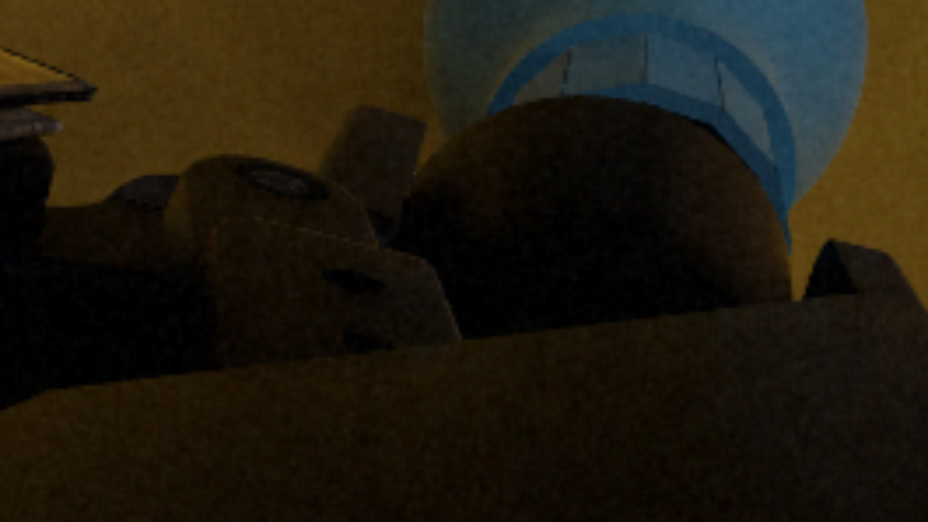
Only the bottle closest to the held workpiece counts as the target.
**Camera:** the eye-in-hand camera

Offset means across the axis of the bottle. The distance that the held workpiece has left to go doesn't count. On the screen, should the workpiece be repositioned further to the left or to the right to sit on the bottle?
It should be repositioned further to the right.
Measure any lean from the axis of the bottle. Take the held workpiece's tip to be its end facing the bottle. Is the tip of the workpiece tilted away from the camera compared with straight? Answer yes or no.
no
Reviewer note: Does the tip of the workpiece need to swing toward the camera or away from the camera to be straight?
The tip needs to swing 8° away from the camera.
